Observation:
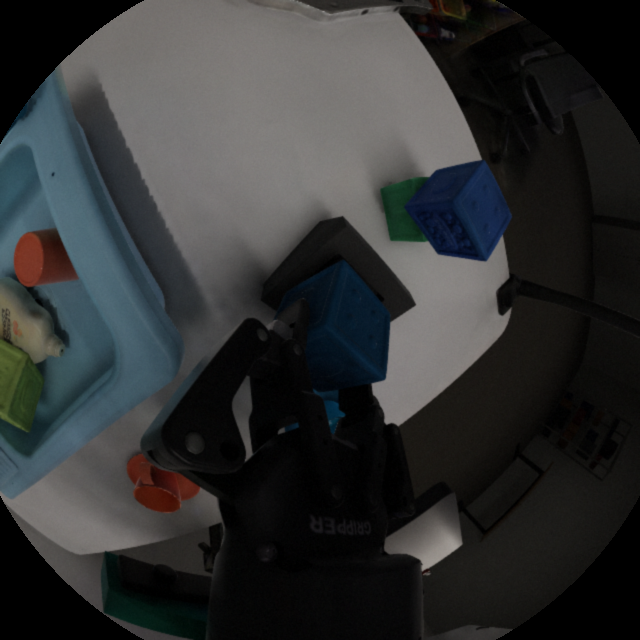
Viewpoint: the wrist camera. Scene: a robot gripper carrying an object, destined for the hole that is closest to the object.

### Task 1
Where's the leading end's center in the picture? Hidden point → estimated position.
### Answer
[338, 301]
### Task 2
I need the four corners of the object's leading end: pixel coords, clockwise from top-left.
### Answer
[285, 291], [344, 257], [391, 313], [333, 334]
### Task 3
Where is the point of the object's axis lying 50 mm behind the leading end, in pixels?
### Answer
[322, 361]
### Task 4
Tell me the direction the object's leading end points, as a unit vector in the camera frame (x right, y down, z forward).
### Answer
[0.22, -0.74, 0.63]
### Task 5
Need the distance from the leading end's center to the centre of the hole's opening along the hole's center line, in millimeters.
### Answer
12 mm
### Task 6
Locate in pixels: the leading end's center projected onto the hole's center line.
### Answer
[336, 309]
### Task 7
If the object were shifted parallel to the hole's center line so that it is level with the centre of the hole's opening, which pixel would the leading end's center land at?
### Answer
[336, 291]
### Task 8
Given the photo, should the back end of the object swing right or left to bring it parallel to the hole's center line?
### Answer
right
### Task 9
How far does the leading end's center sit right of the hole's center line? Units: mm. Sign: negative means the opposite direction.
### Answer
2
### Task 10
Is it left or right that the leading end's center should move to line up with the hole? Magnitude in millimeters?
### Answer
left, 2 mm
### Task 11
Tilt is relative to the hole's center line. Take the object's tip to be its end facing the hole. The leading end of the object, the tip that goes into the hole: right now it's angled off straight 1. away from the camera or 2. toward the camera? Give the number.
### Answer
2
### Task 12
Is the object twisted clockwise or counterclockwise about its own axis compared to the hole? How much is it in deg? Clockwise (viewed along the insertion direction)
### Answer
clockwise, 2°
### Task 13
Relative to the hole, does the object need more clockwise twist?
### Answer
No.
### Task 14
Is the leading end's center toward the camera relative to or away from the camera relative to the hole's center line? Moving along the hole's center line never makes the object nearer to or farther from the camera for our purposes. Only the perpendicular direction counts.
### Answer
toward
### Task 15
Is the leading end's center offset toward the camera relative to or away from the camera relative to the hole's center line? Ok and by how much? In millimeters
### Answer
toward, 7 mm
